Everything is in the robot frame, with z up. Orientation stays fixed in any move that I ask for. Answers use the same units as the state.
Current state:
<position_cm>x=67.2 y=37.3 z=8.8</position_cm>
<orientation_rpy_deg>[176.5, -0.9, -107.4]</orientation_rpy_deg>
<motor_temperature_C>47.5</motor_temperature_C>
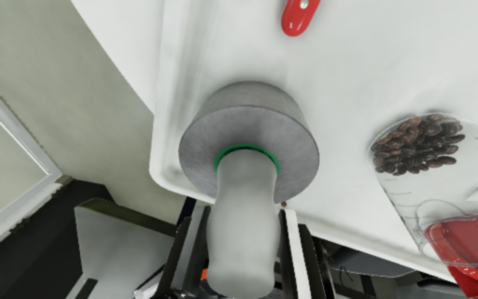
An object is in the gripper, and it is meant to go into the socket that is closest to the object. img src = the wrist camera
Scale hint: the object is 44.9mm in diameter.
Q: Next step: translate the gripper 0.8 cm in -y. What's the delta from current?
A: x=0.0 y=-0.8 z=0.0

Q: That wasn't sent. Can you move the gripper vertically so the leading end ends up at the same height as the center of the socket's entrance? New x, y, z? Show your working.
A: Now at x=67.2 y=37.3 z=8.8
Move by x=0.0 y=0.0 z=-0.4
x: 67.2 + 0.0 = 67.2
y: 37.3 + 0.0 = 37.3
z: 8.8 - 0.4 = 8.4
Answer: x=67.2 y=37.3 z=8.4
